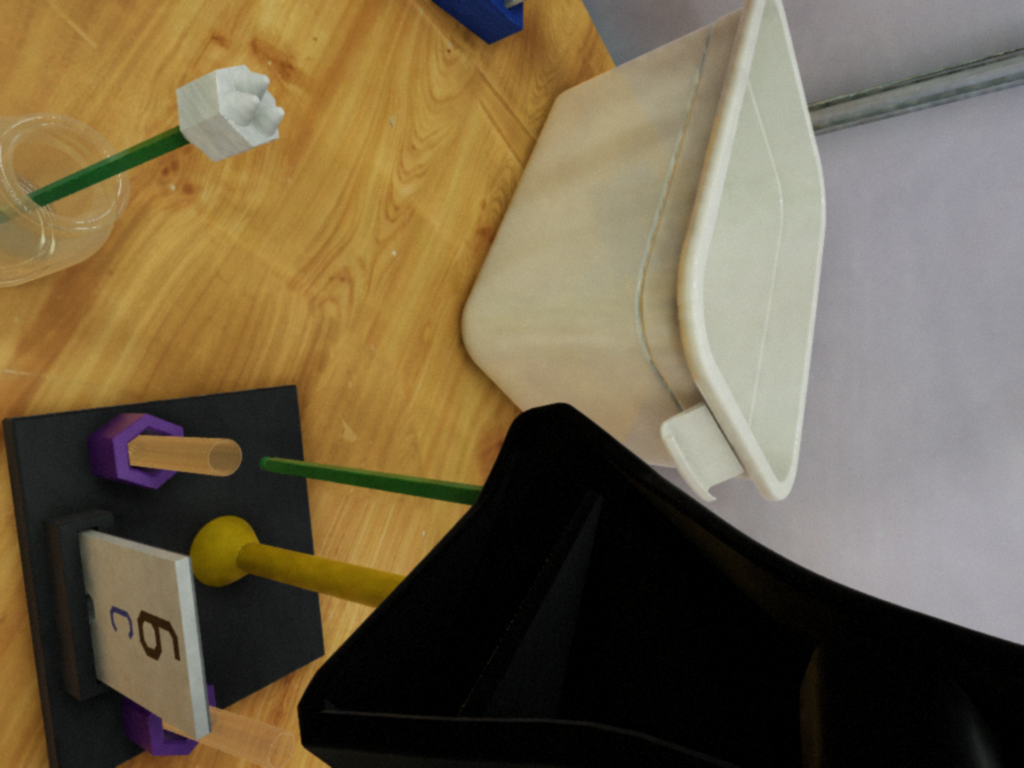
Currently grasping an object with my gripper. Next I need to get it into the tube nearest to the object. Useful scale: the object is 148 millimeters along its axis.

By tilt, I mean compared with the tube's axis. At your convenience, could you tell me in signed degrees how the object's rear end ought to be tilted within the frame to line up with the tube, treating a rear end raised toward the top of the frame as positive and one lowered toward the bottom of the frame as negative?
+2°
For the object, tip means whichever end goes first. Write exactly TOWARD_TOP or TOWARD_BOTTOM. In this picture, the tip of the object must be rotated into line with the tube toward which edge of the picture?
TOWARD_BOTTOM
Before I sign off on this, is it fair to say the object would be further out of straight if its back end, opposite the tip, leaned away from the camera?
No
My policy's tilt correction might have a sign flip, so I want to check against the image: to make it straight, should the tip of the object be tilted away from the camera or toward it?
The tip should be tilted toward the camera.
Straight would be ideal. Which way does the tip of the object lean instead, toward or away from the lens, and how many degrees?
Away from the lens, 3°
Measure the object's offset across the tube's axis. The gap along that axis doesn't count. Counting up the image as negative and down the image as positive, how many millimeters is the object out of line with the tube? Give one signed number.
+1 mm
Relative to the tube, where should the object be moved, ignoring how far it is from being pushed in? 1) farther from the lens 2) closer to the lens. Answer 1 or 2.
2
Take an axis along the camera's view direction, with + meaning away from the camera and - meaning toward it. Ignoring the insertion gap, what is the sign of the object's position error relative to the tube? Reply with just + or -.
+
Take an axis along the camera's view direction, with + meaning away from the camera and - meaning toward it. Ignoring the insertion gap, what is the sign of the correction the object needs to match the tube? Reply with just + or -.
-
